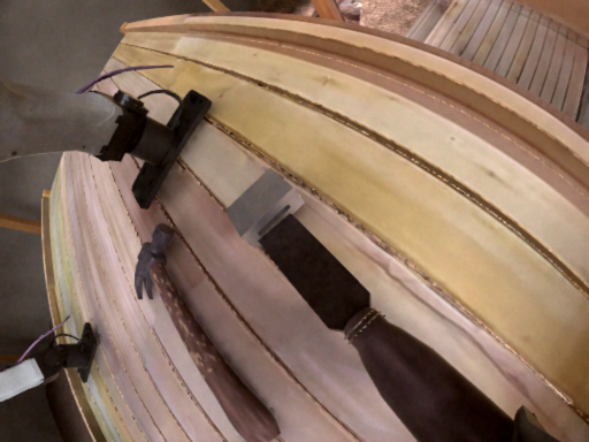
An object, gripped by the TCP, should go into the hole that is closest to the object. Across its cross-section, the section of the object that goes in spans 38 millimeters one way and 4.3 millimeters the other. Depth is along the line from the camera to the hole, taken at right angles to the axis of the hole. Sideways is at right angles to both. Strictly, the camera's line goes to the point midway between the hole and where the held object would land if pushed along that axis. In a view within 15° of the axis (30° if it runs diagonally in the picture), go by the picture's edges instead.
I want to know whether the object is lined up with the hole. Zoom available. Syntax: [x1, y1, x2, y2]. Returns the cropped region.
[230, 160, 440, 370]
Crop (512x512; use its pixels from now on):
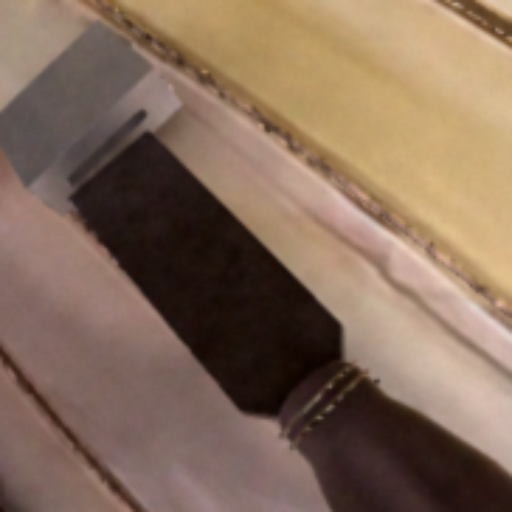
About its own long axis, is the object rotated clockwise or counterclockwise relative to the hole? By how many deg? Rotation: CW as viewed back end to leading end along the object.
5° clockwise
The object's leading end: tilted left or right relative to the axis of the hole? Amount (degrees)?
1° left
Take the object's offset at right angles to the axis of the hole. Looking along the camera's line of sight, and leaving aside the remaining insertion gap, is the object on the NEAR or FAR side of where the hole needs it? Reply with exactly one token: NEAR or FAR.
FAR
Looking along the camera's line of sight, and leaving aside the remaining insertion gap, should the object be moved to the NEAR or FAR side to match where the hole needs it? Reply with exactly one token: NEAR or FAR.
NEAR
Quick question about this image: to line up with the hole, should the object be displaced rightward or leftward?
It should be displaced rightward.
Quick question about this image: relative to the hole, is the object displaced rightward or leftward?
It's displaced leftward.
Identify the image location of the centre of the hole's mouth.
[106, 147]
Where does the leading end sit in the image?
[108, 164]
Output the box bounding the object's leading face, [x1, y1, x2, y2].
[67, 130, 147, 197]
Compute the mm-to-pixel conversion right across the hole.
2.8
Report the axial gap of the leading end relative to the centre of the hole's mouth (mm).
4.1
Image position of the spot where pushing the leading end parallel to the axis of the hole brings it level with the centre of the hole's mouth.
[103, 158]
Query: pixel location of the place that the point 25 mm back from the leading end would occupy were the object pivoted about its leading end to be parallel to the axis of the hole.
[140, 202]
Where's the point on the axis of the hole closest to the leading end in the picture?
[111, 153]
